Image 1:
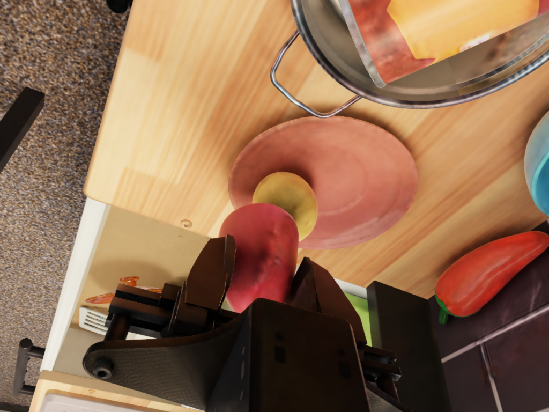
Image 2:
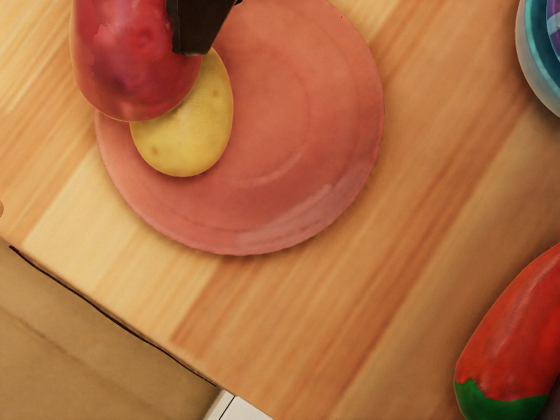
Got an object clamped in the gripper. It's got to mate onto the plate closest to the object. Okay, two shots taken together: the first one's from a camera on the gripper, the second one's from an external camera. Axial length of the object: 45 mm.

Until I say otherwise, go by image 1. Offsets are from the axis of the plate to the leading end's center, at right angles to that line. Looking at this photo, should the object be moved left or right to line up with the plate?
It should be moved right.
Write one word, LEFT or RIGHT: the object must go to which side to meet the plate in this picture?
RIGHT
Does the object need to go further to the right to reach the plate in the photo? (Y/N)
Y
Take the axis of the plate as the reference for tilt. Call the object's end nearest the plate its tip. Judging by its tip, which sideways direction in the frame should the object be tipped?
Right
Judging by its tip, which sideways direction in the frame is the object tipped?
Left
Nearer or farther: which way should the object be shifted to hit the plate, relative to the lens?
Farther
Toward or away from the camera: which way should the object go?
Away from the camera
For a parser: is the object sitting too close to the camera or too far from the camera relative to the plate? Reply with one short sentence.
It is too close to the camera.
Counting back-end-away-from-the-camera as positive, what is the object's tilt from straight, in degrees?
-10 degrees
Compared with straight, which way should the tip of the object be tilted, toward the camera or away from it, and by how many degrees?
Toward the camera, 10°
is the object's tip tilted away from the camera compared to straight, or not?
yes
